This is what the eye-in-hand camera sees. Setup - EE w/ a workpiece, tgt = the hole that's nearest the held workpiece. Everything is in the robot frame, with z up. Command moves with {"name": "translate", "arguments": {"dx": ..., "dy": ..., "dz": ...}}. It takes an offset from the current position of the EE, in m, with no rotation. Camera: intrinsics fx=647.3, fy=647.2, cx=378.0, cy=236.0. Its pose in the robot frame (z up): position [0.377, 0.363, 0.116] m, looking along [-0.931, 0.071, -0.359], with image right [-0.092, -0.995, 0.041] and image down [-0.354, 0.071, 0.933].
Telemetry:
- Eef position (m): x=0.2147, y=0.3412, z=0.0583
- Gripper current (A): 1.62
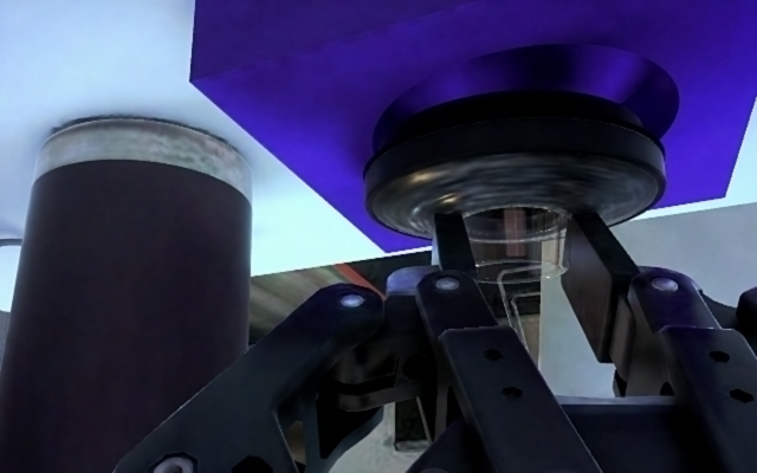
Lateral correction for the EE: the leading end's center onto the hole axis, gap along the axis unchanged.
{"name": "translate", "arguments": {"dx": -0.0030, "dy": -0.0046, "dz": 0.0000}}

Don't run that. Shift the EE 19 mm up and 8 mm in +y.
{"name": "translate", "arguments": {"dx": 0.0000, "dy": 0.0080, "dz": 0.0190}}
